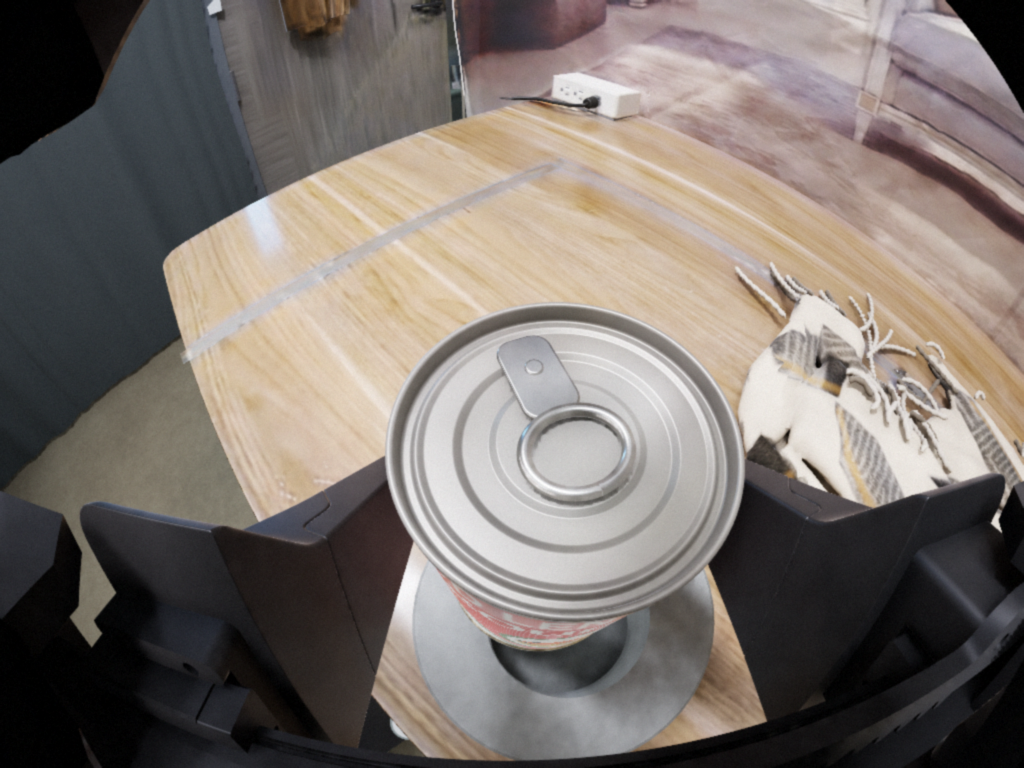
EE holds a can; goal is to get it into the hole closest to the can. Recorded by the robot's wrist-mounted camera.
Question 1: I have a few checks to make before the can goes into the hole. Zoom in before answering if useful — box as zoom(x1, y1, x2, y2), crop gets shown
zoom(340, 350, 740, 750)
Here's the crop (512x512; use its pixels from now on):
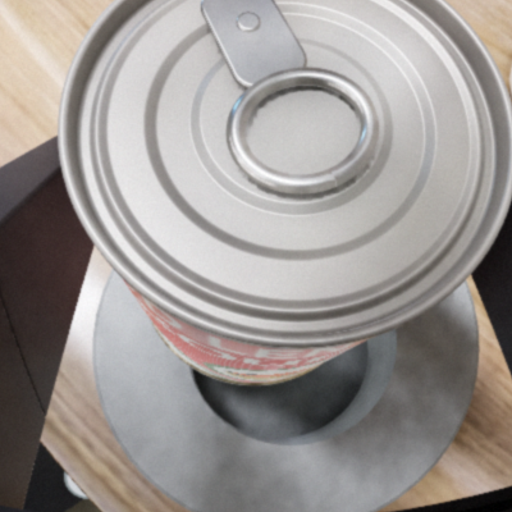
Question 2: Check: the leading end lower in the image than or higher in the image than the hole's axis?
higher
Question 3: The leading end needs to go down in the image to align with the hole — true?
yes
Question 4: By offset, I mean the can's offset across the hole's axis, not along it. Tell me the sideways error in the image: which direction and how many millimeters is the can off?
Left, 13 mm
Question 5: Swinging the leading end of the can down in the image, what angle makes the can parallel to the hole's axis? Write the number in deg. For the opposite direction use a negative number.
-1.1
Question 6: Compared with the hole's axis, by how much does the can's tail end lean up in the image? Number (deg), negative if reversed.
1.1
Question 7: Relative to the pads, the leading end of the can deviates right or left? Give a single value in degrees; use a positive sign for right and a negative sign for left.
-0.7
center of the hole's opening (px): (294, 343)
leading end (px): (254, 276)
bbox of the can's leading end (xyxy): [143, 176, 363, 385]
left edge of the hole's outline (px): (186, 344)
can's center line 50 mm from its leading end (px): (268, 223)
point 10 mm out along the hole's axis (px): (298, 339)
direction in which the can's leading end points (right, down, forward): [0.00, 0.61, 0.80]
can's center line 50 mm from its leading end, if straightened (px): (269, 227)
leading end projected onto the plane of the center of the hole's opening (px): (251, 286)
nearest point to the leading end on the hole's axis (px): (301, 337)
